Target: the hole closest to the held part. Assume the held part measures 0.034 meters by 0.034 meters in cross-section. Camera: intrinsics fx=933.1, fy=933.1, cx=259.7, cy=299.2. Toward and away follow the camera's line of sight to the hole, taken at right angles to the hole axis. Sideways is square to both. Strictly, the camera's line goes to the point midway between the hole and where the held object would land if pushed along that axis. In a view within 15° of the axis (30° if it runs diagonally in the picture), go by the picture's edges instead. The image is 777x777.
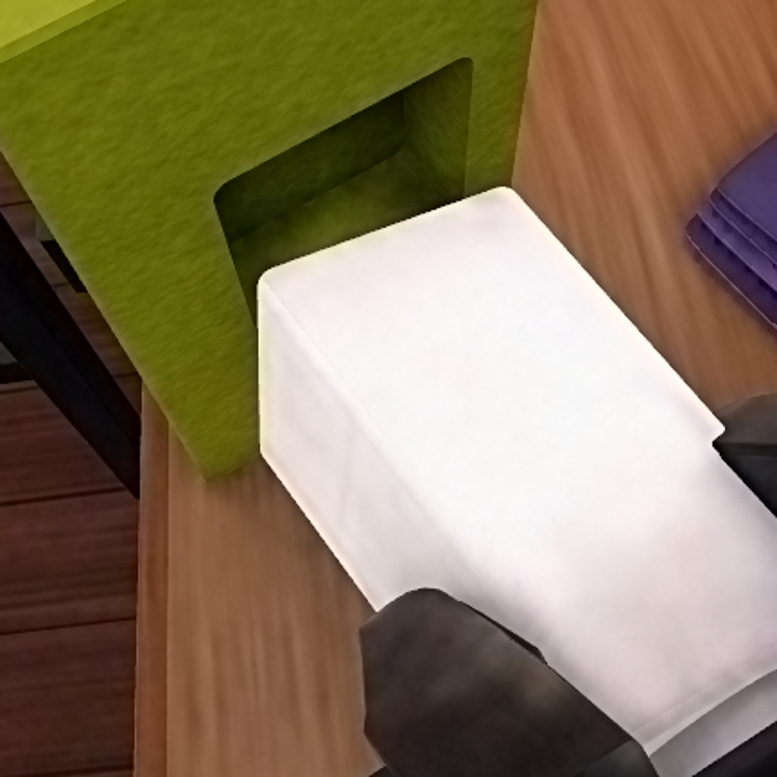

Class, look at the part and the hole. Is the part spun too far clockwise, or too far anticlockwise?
clockwise
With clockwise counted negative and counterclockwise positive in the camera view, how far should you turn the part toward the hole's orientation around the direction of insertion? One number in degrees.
+14°
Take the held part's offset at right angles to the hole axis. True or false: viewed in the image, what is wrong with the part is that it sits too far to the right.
False
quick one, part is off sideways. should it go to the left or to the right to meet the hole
to the right
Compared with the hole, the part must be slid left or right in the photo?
Right
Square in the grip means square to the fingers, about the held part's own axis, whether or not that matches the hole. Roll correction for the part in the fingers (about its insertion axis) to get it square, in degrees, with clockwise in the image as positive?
-14°
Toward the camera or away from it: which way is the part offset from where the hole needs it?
Away
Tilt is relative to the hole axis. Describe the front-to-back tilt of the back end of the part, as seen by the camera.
Leaning toward the camera
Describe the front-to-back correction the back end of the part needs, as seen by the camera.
Leaning away from the camera
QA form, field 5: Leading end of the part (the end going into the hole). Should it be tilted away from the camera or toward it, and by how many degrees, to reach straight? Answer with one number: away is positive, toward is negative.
-9°
